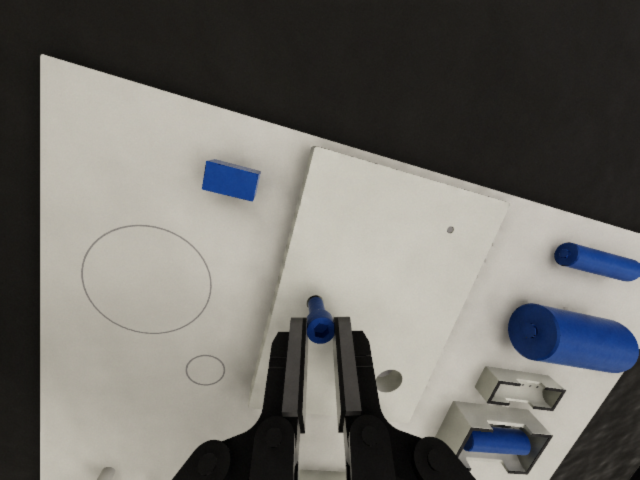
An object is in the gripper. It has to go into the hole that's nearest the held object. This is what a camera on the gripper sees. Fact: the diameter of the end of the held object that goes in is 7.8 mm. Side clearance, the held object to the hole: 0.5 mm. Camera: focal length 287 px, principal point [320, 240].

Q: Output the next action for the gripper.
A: Swing the object's back end 6° farther from the camera, pivoting on its leading end. Shift the object 2 mm farther from the camera. Then slide it straight in.
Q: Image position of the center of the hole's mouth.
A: [315, 303]
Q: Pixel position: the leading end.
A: [315, 303]
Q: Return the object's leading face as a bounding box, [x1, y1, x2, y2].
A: [307, 296, 323, 310]
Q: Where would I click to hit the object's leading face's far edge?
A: [317, 310]
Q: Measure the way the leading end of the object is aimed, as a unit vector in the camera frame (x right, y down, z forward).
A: [-0.10, -0.21, 0.97]
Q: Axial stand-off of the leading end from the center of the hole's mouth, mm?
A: 3 mm
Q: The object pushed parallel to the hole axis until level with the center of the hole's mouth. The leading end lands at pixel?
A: [314, 300]
